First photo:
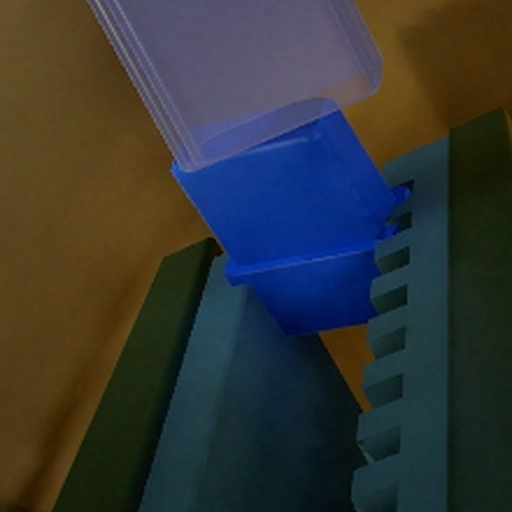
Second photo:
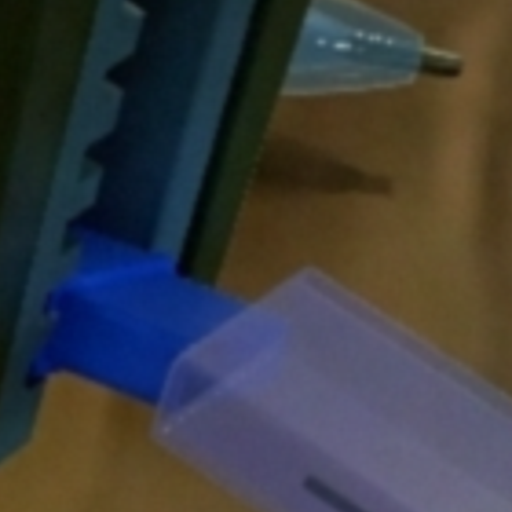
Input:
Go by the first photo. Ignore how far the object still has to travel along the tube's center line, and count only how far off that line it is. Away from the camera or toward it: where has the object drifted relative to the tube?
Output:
Away from it
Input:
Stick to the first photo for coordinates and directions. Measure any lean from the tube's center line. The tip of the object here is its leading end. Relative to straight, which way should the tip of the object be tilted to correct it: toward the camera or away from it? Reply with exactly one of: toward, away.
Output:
away
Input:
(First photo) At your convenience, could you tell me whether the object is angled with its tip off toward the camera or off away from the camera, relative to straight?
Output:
Toward
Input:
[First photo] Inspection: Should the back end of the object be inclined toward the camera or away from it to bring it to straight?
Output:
The back end should be inclined 13° toward the camera.
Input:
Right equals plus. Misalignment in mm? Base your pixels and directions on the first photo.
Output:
-2 mm
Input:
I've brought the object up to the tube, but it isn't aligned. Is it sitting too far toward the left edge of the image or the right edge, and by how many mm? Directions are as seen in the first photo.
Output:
The left edge, 2 mm
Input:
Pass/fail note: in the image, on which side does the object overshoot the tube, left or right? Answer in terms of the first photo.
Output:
Left
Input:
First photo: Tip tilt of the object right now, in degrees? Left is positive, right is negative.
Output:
+4°
